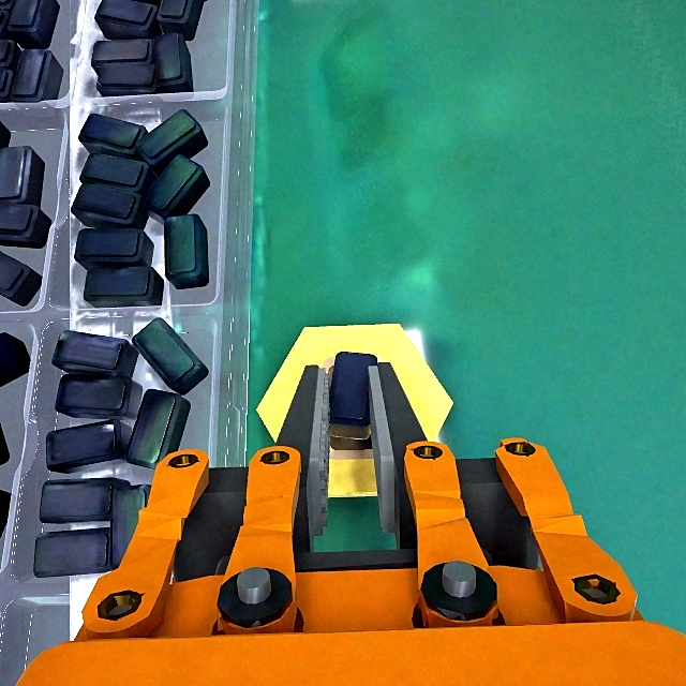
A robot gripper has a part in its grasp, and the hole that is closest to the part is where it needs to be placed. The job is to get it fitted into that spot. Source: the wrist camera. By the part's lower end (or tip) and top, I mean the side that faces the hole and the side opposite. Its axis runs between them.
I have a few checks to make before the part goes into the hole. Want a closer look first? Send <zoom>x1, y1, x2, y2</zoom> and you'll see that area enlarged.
<zoom>280, 310, 440, 470</zoom>
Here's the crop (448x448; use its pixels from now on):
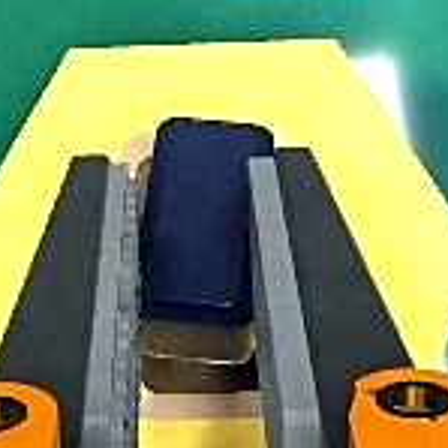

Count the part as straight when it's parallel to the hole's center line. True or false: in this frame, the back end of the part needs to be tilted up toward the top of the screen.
False

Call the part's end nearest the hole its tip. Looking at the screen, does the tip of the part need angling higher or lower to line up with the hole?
Higher

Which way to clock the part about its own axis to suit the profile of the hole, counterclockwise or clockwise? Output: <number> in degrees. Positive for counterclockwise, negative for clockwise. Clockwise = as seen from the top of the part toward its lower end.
9

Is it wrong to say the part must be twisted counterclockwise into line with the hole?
No

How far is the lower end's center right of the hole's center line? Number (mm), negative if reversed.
-0.3

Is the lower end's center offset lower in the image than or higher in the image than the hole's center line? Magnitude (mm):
Higher, 0.1 mm

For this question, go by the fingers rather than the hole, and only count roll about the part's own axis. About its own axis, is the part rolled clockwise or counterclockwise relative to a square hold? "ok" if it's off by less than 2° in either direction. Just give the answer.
Clockwise
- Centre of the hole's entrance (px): (209, 269)
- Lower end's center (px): (205, 259)
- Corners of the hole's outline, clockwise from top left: (134, 154), (276, 149), (287, 390), (139, 395)
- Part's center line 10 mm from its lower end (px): (203, 221)
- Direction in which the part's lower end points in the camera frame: [0.04, 0.52, 0.85]

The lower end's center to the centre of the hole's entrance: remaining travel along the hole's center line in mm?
Can't tell exactly from nearly end-on: about 3 to 25 mm. A side view would help.
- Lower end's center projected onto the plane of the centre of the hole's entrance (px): (206, 268)
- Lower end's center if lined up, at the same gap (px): (208, 260)
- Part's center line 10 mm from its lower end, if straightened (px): (204, 242)
